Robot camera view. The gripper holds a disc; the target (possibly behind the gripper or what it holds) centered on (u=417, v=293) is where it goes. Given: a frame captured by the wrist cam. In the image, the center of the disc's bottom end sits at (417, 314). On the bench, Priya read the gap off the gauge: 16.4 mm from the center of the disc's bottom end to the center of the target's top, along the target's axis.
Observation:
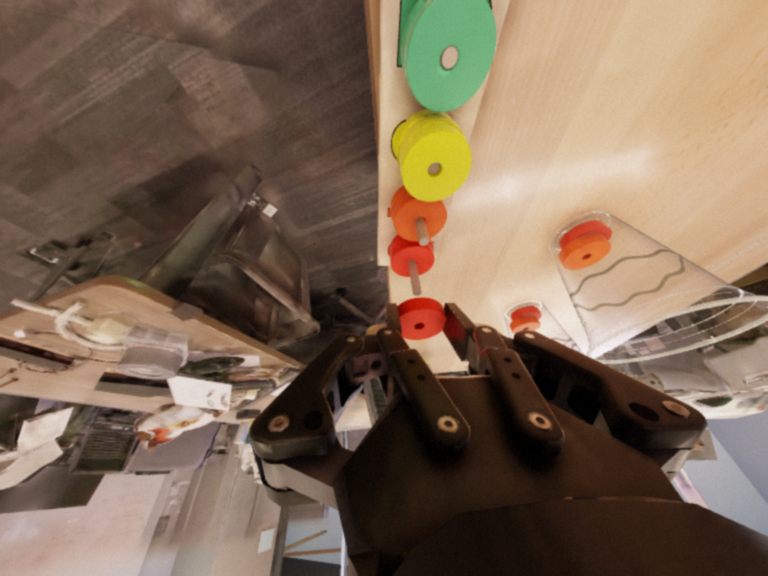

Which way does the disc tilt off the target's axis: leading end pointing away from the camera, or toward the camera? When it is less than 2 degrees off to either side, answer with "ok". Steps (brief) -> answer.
Leading end at (417, 314)
10 mm back along its center line: (420, 325)
If it were straight, that would be at (420, 326)
The difference has a component of 0.8 px toward the camera
At about 0.68 px/mm, that's 0.8 / 0.68 = 1.2 mm
Its back end leans asin(1.2 / 10) = 7° that way, so its leading end points away from the camera
Final answer: Away
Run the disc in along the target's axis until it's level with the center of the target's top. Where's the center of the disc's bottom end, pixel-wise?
(414, 295)
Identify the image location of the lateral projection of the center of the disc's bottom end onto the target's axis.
(420, 312)
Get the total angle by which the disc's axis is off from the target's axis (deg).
7
